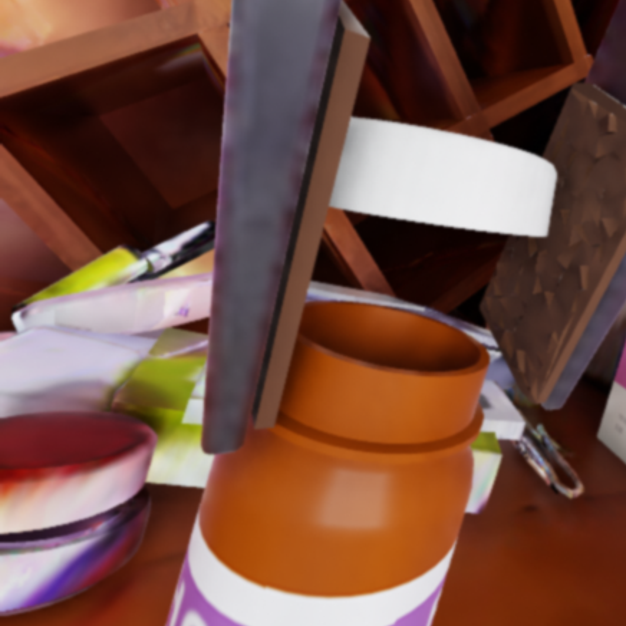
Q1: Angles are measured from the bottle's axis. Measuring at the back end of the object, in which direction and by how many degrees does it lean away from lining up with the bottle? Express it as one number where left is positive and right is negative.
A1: +7°
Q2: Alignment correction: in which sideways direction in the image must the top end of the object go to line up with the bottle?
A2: Right
